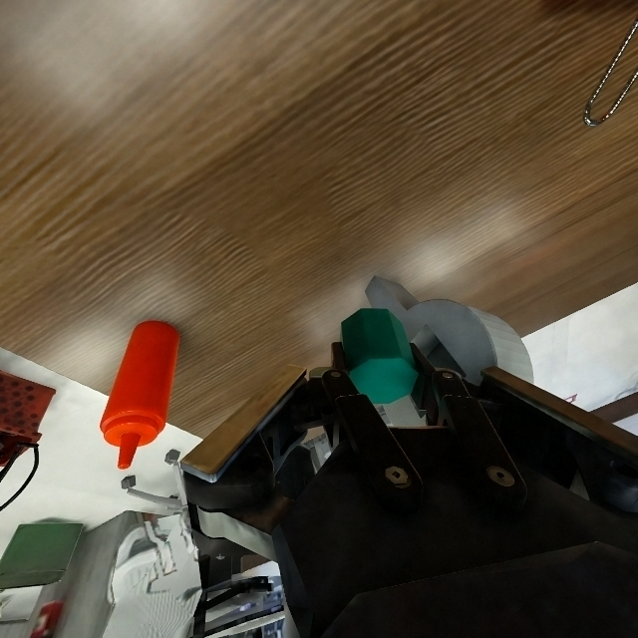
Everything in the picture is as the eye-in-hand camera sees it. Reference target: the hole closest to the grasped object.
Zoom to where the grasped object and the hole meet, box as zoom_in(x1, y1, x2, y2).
zoom_in(310, 280, 500, 470)
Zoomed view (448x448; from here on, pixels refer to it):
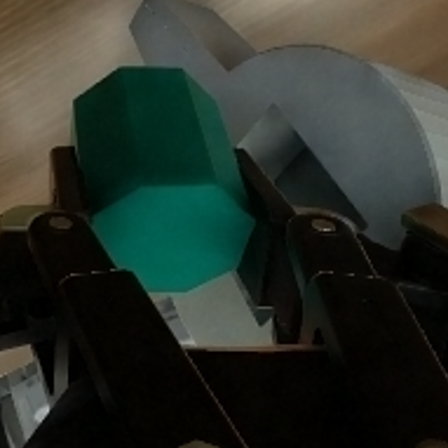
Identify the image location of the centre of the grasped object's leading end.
(196, 213)
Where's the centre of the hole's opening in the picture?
(267, 211)
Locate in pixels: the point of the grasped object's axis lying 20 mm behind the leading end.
(148, 174)
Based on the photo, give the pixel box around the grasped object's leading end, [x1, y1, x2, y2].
[154, 141, 248, 296]
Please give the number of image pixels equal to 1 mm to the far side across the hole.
2.9
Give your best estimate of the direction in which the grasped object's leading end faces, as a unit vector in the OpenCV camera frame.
[0.70, 0.56, 0.45]
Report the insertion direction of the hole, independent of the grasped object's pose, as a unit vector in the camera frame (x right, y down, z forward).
[0.89, 0.21, 0.41]
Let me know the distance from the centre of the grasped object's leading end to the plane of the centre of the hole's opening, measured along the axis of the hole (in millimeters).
19.7
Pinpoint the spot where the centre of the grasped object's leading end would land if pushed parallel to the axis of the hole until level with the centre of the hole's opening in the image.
(252, 223)
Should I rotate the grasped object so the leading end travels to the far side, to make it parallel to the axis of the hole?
no
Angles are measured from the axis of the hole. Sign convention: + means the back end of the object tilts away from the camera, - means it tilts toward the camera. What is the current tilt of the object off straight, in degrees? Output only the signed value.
-8
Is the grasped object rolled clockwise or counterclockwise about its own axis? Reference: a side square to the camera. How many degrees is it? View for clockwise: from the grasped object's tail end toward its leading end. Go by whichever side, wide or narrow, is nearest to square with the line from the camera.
28 deg clockwise
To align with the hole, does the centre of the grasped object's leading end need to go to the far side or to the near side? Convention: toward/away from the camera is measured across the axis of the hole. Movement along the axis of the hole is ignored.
near side
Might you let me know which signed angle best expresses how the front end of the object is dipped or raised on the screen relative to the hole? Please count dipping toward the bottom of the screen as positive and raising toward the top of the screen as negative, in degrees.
+22°
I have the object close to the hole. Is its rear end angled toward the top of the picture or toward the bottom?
Top
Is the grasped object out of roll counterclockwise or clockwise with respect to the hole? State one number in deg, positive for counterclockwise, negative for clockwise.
-7
